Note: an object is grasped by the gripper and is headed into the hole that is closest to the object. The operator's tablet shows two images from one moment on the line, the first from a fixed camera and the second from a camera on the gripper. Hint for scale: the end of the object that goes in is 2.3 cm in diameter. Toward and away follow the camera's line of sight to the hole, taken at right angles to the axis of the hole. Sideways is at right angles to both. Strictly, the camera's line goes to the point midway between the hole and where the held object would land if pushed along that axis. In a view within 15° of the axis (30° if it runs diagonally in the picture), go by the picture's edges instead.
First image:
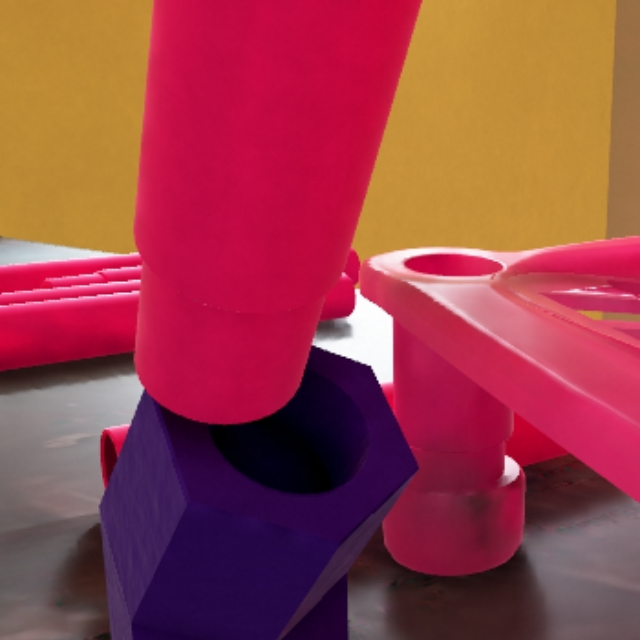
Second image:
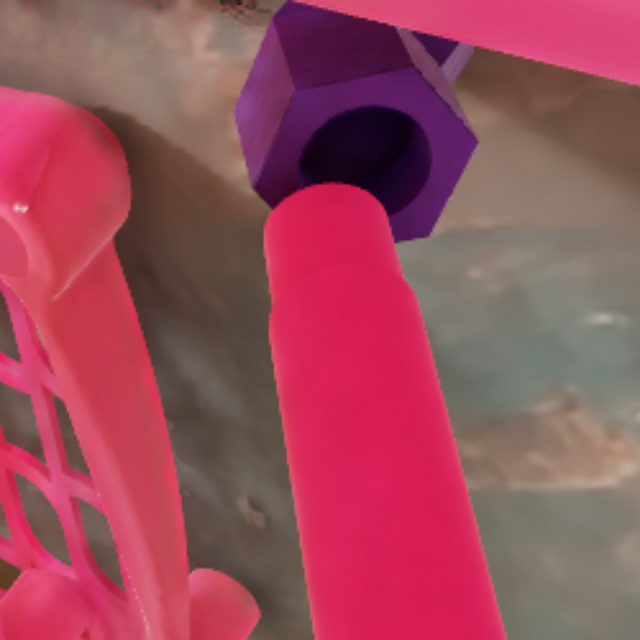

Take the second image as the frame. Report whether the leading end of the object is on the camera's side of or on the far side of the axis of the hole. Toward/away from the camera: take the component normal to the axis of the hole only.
far side
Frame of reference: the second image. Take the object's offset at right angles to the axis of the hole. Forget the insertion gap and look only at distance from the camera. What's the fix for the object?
Move it toward the camera.
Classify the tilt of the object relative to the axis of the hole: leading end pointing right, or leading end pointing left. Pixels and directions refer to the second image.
right
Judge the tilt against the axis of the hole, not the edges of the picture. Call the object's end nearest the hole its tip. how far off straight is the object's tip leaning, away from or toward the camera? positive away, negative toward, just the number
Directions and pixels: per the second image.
-8°
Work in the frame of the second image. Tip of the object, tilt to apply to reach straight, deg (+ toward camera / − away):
-8°
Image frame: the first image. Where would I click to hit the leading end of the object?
x=220, y=365
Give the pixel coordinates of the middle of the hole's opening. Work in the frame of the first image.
x=291, y=425
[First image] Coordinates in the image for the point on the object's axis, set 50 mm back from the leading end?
x=277, y=70
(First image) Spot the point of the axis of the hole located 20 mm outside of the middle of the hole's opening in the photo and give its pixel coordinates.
x=339, y=337
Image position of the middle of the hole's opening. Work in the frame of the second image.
x=364, y=166
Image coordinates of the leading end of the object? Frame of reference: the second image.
x=324, y=229
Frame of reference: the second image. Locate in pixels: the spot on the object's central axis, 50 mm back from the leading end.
x=365, y=428
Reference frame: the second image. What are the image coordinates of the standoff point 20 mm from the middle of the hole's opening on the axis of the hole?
x=385, y=222
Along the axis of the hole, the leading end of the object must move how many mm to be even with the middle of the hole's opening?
4.0 mm
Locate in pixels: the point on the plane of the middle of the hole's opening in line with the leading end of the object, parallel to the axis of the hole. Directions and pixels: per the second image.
x=321, y=218
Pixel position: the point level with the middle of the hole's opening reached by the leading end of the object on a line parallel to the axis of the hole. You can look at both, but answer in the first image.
x=213, y=382
